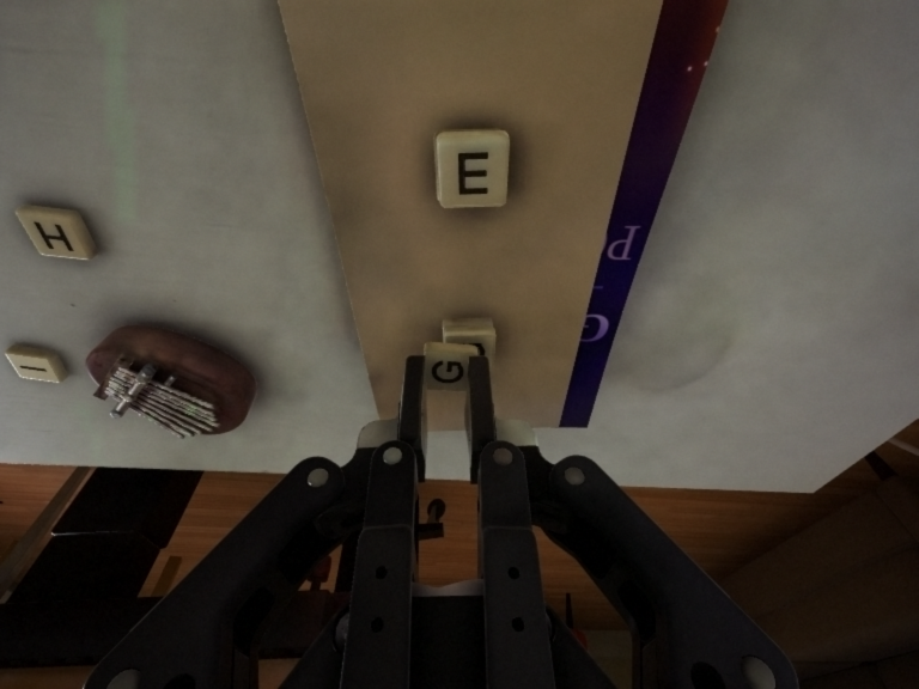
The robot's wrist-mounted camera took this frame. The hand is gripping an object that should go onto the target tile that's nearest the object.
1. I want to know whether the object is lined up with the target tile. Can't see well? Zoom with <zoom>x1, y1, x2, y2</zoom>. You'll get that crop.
<zoom>340, 260, 510, 430</zoom>
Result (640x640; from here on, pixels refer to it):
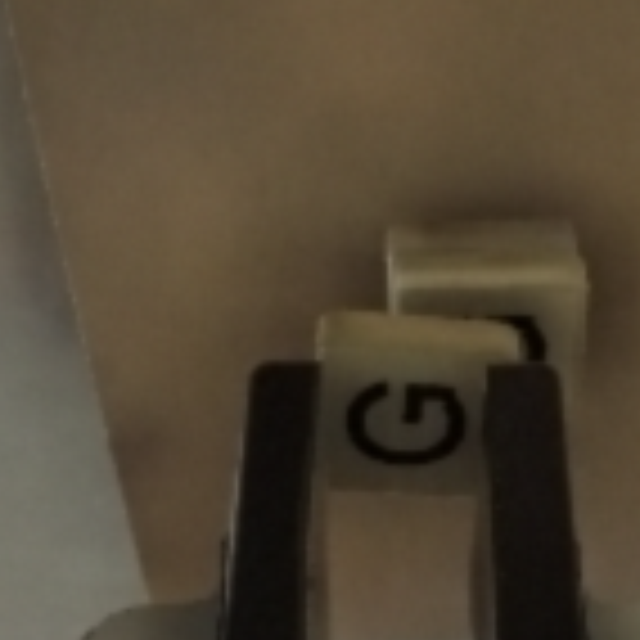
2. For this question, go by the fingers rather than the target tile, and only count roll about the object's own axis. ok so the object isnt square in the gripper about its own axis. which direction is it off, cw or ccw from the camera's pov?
cw
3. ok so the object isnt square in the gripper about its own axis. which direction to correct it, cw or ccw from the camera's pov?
ccw
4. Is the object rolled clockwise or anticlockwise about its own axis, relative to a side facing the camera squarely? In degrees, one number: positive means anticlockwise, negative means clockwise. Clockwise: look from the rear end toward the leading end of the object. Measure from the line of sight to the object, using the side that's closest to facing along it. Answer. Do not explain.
-5.5
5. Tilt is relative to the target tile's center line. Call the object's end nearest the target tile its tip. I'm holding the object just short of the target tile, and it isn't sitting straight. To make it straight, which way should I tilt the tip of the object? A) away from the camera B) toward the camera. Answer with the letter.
B
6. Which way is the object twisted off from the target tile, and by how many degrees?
Clockwise, 6.9°
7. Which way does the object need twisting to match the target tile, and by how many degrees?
Counterclockwise, 6.9°
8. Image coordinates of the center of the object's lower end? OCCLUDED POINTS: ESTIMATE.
(410, 392)
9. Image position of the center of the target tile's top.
(491, 356)
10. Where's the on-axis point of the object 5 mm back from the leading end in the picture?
(411, 424)
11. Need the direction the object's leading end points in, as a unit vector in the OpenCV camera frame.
[-0.02, -0.58, 0.81]
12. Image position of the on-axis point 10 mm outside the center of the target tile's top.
(495, 427)
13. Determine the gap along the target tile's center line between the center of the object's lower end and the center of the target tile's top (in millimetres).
5.6 mm
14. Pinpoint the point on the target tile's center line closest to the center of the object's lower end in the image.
(493, 395)
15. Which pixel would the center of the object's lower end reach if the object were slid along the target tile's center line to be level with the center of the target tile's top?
(410, 353)
